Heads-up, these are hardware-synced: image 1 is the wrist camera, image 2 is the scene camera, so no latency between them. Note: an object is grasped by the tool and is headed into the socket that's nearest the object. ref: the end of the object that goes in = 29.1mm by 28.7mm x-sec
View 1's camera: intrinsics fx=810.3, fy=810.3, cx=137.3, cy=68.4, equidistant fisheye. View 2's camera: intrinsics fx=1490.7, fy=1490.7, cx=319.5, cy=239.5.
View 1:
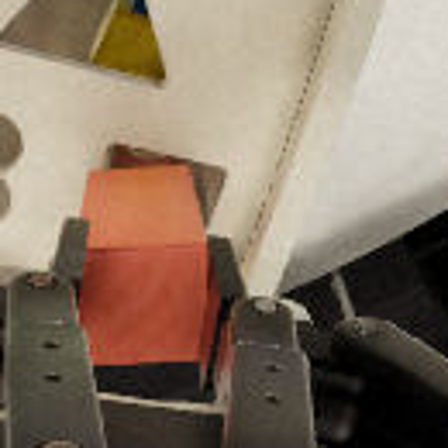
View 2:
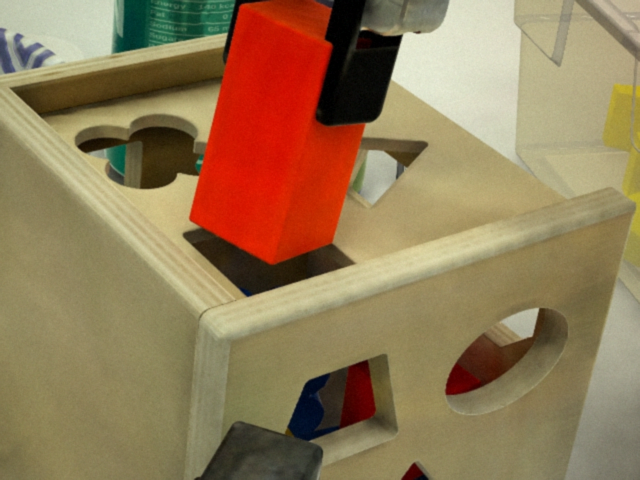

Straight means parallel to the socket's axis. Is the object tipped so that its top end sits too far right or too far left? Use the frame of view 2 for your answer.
right
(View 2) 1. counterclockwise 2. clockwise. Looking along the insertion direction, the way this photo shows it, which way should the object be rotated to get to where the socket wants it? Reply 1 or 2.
2
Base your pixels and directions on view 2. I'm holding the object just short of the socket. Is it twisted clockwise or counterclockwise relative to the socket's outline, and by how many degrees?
Counterclockwise, 18 degrees.
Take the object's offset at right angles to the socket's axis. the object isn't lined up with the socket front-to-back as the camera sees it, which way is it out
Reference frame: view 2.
back, away from the camera
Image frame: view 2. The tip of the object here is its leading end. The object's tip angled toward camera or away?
toward
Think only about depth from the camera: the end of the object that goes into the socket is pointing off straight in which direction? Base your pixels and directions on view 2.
Toward the camera
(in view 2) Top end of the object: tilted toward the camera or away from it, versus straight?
Away
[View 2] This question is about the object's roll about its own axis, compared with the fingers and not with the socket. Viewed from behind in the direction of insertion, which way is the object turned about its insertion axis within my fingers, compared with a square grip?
Anticlockwise
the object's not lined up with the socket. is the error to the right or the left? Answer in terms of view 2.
to the left
